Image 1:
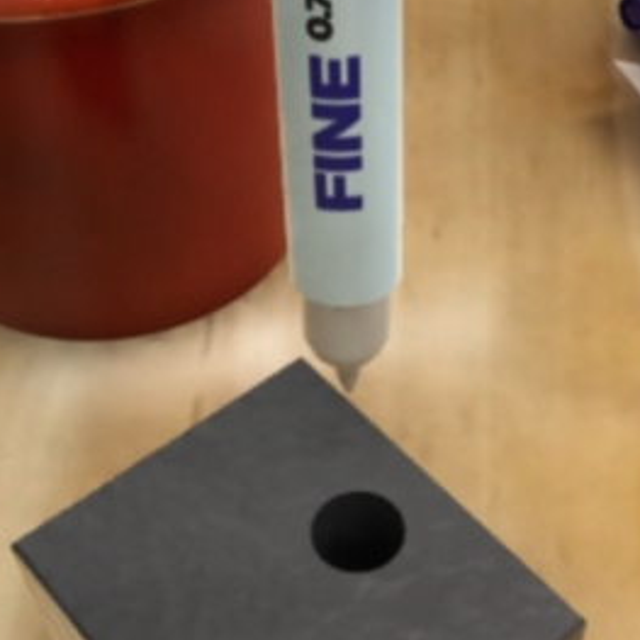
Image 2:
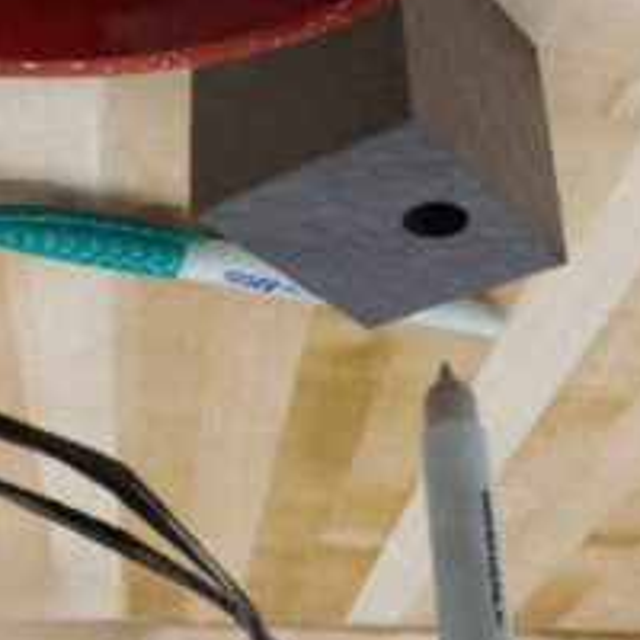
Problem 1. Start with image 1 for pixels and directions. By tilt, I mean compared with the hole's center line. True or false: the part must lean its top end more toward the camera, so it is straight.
True
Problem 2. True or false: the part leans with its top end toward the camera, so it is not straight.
False
